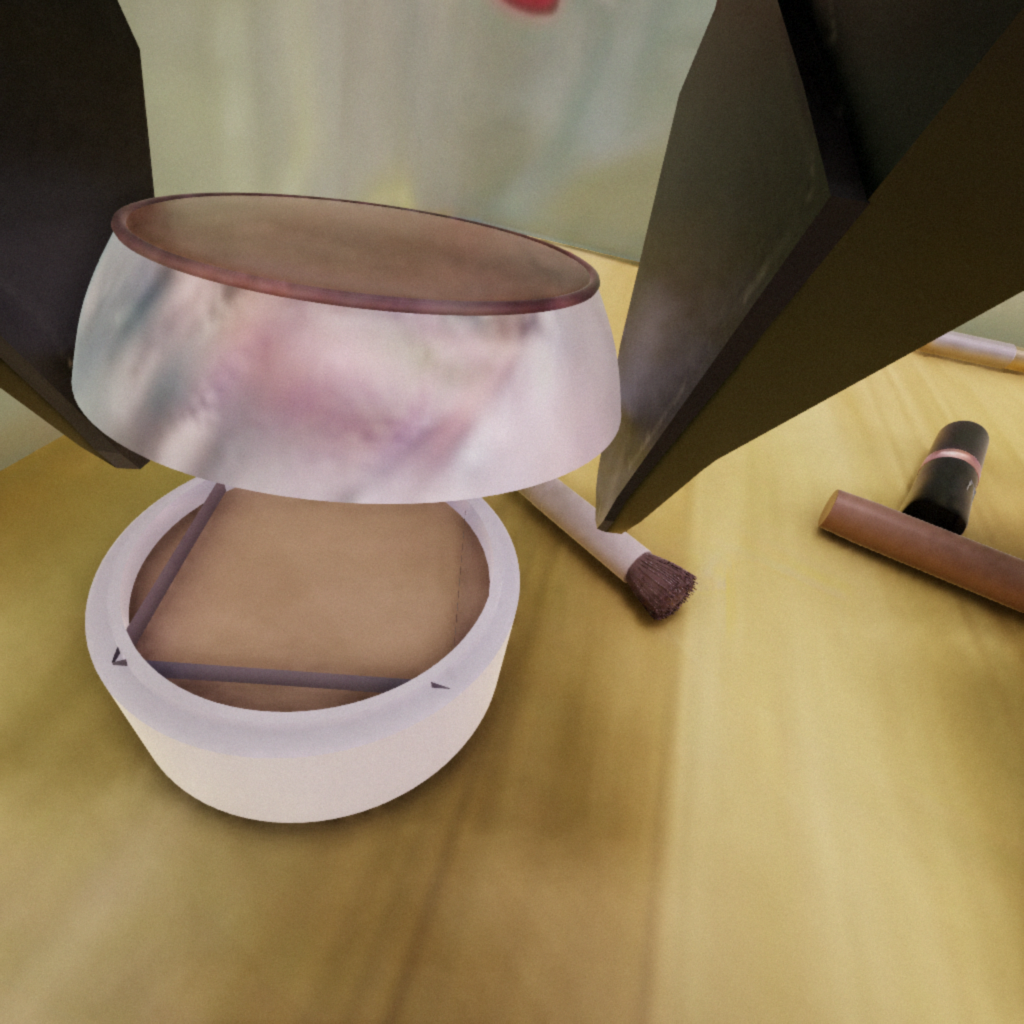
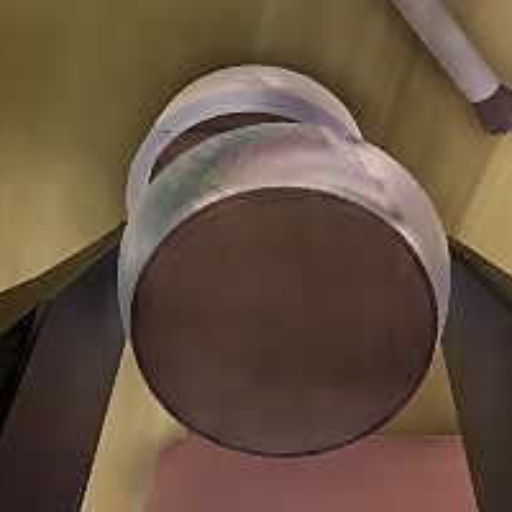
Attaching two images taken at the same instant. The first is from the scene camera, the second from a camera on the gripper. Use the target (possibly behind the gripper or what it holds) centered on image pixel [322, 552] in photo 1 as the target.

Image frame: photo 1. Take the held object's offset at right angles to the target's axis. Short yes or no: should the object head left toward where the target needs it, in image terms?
Yes

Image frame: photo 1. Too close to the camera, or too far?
Too far.

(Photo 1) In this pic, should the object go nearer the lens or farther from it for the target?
Nearer

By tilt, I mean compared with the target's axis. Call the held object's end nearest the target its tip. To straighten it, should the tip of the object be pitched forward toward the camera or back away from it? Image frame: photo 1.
The tip should be pitched back away from the camera.

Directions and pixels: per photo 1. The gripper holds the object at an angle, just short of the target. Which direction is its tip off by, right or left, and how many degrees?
Left, 2.4 degrees

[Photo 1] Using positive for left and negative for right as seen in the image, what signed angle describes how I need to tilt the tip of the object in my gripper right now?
-2.4°
